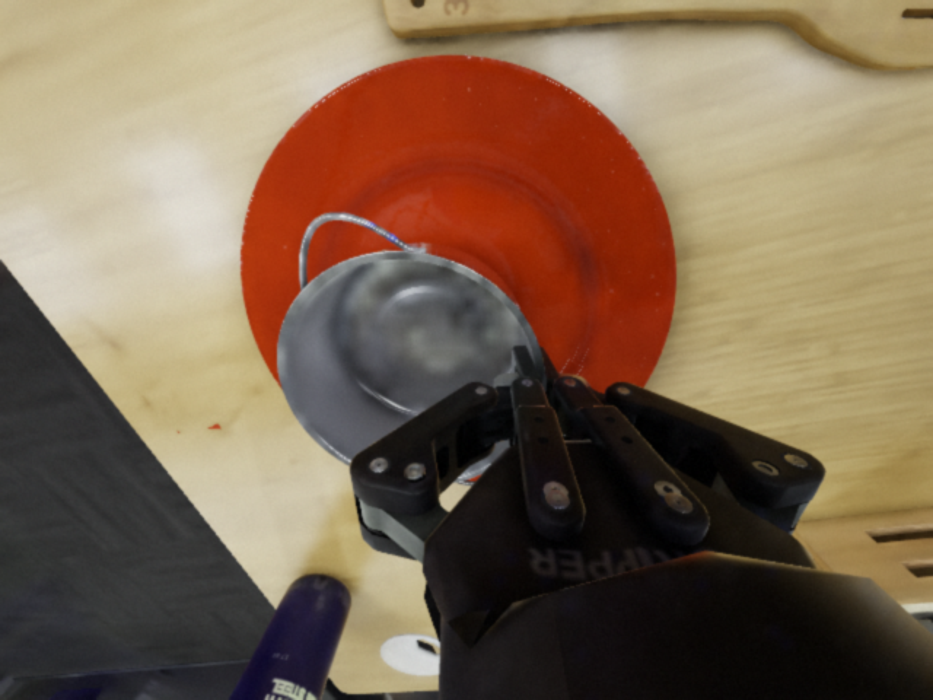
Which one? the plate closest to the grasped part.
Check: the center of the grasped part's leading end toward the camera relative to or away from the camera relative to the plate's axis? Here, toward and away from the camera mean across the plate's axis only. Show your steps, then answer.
Leading end at (428, 339), plate at (452, 324)
Gap along the axis ≈ 5.8 mm
Pushed straight in, it lands at (430, 336)
Its miss has a component of 18.2 px away from the camera
Scale that way ≈ 1.51 px/mm
Offset = 18.2 / 1.51 = 12.1 mm
=> Away
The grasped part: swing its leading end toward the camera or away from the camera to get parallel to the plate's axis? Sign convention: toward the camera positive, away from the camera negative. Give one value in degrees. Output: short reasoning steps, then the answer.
If it were straight, the grasped part would be seen about 24° from end-on
It's seen about 25° from end-on
Its rear end leans 25 - 24 = 1° away from the camera, so its leading end points toward the camera
=> -1
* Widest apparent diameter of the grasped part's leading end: 179 px
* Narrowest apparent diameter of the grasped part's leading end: 161 px
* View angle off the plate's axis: 20 degrees
